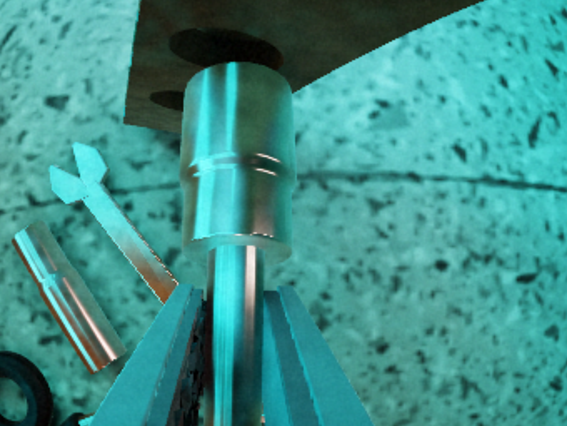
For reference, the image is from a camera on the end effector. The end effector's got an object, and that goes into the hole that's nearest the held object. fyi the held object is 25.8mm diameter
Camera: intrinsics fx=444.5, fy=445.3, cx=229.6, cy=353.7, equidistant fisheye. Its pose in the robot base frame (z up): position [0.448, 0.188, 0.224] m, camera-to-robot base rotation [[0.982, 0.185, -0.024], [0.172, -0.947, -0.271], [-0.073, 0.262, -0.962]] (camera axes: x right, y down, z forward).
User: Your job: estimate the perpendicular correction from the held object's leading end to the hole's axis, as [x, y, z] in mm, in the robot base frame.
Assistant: [-4.6, 0.0, 3.2]
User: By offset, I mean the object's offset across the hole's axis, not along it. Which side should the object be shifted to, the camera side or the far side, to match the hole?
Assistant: The camera side, 2.5 mm.
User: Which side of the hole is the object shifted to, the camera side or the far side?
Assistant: The far side, 2.5 mm.
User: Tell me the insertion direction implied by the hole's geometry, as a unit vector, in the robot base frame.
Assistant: [0.00, 1.00, 0.00]
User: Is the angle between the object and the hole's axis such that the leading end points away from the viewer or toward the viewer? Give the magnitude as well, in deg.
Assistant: Away, 22°
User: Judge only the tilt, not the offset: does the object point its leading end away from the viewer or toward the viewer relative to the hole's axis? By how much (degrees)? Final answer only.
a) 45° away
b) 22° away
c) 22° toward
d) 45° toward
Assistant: b
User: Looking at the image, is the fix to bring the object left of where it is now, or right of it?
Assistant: The fix is to bring it left.
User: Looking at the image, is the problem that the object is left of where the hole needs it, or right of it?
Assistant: It's right of it.
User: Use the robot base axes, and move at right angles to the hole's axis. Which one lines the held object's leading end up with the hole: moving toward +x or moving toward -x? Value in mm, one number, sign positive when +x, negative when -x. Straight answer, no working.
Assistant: -4.6
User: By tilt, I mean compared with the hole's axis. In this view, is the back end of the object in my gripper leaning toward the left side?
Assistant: No
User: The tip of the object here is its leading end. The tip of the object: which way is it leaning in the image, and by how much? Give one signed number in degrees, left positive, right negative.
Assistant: 7°
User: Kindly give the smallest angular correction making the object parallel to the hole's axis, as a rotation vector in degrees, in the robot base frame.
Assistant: [20, 0, -10]
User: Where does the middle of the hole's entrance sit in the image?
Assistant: (225, 52)
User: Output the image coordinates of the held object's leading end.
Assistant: (238, 94)
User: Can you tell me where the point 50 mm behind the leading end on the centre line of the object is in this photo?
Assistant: (236, 290)
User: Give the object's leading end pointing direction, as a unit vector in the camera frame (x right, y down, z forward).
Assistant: [0.01, -1.00, 0.09]
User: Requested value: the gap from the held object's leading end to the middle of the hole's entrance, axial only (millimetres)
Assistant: 9.8 mm
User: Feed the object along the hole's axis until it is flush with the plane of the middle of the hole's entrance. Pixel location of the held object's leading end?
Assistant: (245, 59)
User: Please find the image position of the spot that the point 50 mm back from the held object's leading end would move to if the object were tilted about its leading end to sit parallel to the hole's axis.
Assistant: (203, 291)
